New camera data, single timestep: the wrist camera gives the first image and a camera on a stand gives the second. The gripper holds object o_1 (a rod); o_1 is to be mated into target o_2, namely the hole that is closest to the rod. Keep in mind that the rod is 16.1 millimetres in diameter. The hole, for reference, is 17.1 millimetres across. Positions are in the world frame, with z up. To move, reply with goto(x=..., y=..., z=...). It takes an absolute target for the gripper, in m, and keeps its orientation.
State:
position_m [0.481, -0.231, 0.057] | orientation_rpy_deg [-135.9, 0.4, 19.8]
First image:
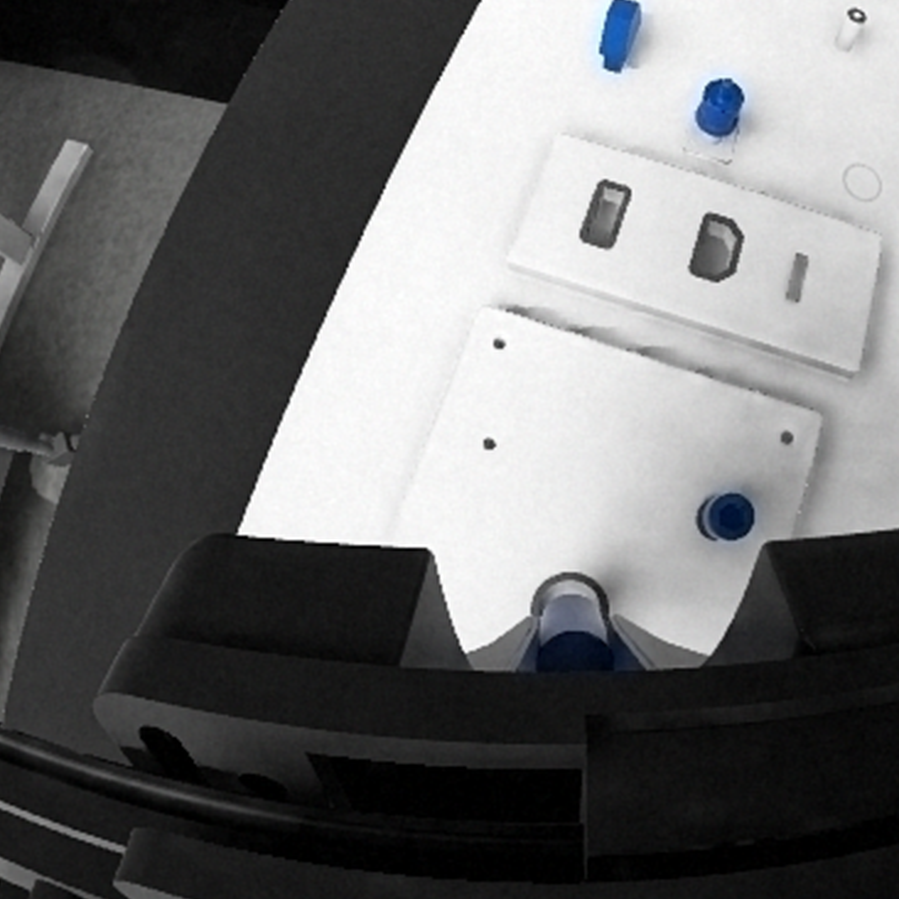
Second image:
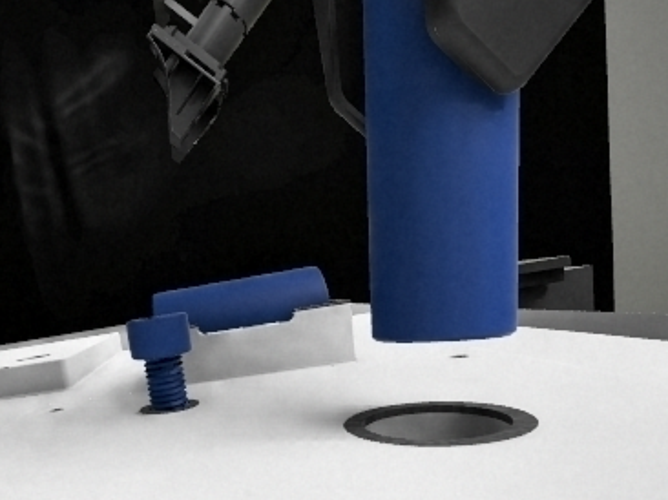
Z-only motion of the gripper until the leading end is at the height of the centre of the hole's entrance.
goto(x=0.481, y=-0.231, z=0.046)

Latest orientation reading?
[-135.9, 0.4, 19.8]
